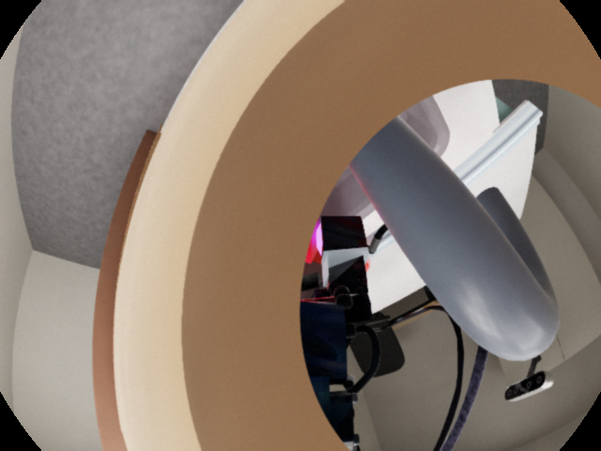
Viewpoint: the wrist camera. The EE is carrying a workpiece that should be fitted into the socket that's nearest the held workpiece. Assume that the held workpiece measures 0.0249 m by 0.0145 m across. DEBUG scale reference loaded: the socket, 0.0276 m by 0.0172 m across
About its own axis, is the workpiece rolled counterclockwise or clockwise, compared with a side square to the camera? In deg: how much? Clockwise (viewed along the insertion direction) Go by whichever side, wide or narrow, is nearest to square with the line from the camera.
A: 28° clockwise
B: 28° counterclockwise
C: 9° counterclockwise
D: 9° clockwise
A
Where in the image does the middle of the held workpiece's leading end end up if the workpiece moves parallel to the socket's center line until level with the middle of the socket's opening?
[303, 281]
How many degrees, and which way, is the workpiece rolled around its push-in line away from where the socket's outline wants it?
38° clockwise.
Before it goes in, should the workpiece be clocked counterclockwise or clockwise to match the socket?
counterclockwise
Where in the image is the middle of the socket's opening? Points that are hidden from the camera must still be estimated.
[308, 281]
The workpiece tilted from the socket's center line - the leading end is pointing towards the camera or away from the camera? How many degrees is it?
Can't tell exactly from this view: somewhere between 20° towards and 8° away. A closer look or another angle would help.
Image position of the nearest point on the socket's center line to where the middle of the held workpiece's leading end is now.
[306, 251]
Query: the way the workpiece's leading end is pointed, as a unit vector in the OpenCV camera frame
[0.03, 0.57, 0.82]
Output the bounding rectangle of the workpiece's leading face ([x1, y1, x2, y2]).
[282, 239, 318, 264]
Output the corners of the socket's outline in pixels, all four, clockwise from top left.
[293, 277], [318, 271], [323, 285], [297, 292]
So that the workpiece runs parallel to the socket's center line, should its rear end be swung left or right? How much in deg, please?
Can't tell exactly from this view: somewhere between 9° left and 19° right. A closer look or another angle would help.
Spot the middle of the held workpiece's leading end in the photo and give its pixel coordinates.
[300, 251]
